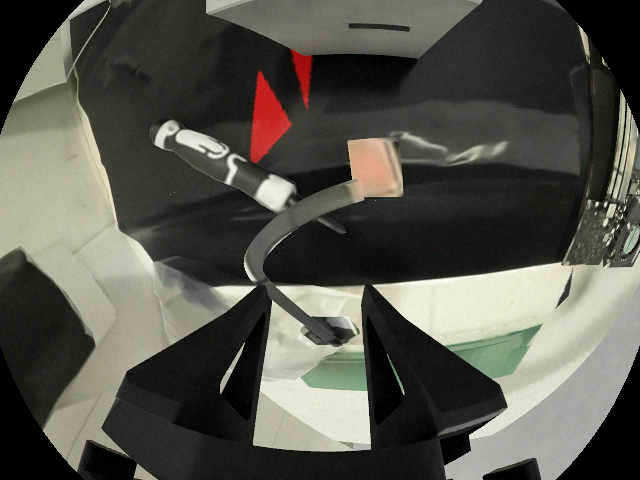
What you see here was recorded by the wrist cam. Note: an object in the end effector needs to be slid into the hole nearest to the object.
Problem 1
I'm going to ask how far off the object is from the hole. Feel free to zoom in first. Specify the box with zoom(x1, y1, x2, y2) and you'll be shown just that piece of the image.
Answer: zoom(210, 0, 570, 360)
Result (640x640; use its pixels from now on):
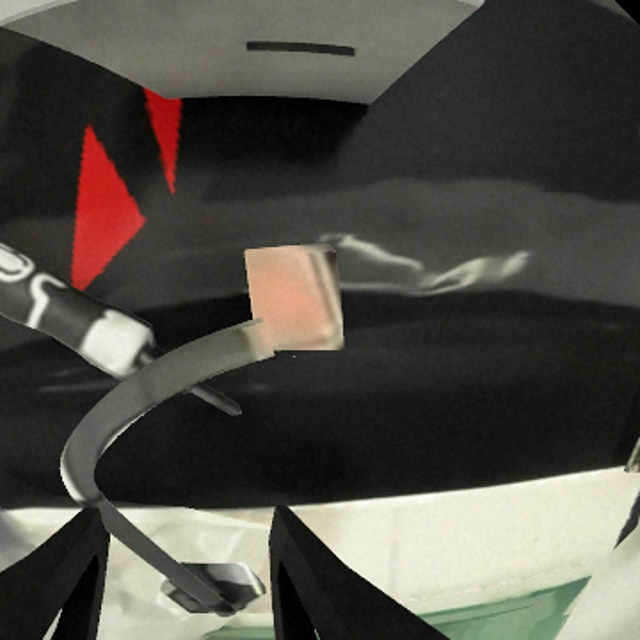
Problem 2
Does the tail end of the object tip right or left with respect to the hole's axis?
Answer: Left
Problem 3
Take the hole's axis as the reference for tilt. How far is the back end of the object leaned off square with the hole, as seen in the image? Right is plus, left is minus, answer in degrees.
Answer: -2°
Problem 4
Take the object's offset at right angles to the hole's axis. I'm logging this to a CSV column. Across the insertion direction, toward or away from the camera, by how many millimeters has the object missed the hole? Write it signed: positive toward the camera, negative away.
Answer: 4.2
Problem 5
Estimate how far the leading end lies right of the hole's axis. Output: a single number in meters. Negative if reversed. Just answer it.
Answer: -0.0001
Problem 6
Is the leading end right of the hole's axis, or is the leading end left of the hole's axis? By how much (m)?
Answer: Left, 0.0001 m
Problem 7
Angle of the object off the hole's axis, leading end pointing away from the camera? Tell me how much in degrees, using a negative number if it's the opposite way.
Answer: -7
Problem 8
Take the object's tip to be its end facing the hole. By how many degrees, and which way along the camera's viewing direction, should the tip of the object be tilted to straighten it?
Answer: 7° away from the camera
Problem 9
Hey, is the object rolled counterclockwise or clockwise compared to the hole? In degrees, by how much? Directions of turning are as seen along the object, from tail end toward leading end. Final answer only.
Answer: Clockwise, 12°
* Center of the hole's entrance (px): [301, 47]
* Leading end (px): [297, 244]
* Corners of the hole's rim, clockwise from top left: [242, 41], [359, 47], [354, 56], [246, 50]
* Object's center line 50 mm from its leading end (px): [271, 464]
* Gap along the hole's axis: 0.0341 m
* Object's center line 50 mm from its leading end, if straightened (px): [274, 485]
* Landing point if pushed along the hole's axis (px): [300, 39]
